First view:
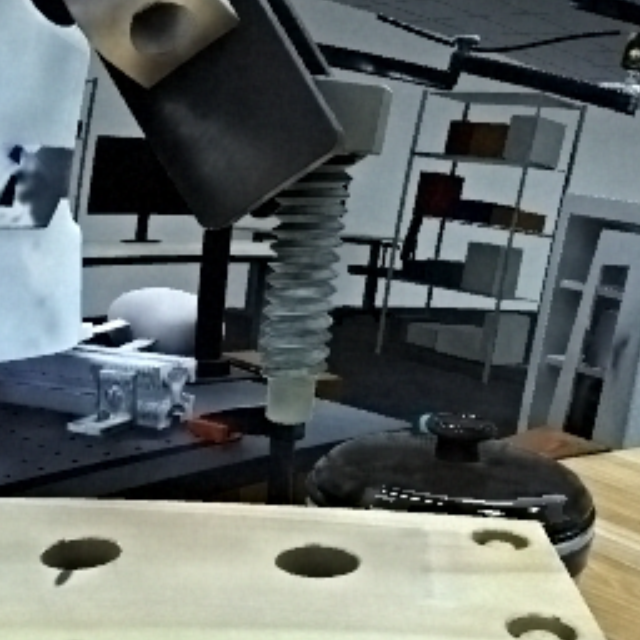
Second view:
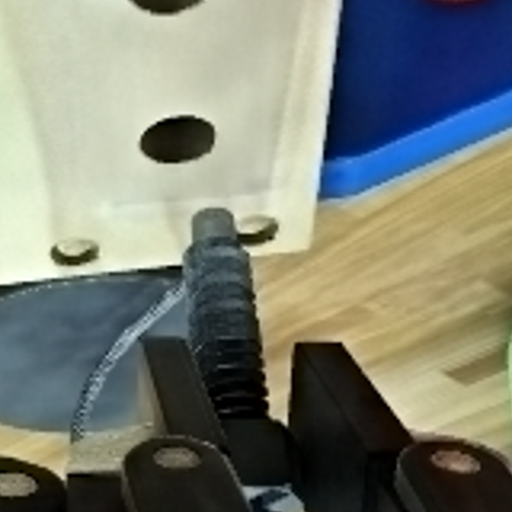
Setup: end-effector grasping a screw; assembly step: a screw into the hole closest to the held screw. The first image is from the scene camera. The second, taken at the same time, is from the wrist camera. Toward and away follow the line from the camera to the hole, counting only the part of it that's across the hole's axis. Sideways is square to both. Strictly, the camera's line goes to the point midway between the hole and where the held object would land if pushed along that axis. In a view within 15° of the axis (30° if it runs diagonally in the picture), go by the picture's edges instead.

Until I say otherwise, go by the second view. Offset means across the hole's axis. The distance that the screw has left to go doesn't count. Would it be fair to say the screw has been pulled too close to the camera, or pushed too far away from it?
pulled
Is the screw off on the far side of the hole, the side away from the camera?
No
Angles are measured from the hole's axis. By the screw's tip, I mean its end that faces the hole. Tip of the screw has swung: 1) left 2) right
2
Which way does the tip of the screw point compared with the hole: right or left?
Right
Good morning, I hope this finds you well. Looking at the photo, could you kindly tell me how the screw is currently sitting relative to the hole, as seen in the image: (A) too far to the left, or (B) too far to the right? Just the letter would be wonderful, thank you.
B
